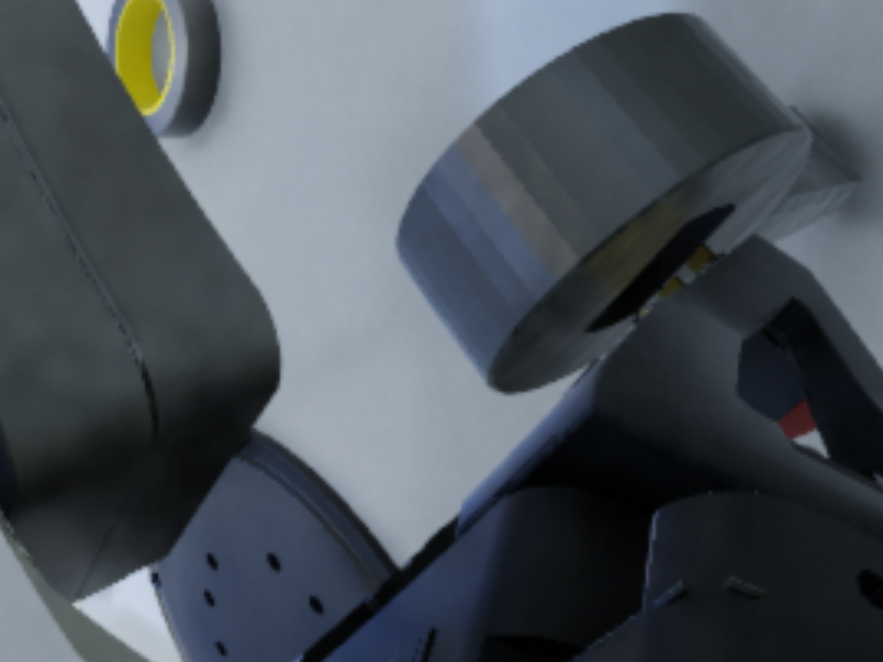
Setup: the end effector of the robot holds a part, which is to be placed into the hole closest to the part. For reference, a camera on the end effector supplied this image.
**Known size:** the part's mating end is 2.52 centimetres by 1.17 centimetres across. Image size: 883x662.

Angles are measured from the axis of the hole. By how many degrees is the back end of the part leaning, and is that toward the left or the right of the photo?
3°, toward the right.
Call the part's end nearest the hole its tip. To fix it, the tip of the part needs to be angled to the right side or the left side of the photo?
It needs to be angled to the right side.
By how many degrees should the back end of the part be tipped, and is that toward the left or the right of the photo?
3°, toward the left.
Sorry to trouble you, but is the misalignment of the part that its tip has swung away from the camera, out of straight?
No
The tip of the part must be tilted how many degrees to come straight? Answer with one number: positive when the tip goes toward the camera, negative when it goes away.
-5°
